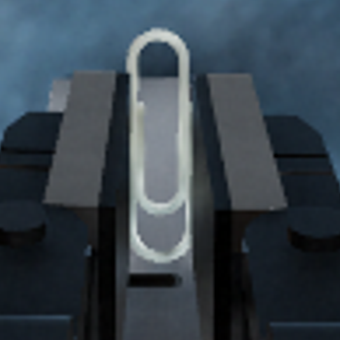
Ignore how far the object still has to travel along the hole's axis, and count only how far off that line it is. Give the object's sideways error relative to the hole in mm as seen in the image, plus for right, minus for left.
+3.3 mm

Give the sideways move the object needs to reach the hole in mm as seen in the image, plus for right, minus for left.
-3.3 mm

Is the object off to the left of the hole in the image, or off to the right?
It's off to the right.
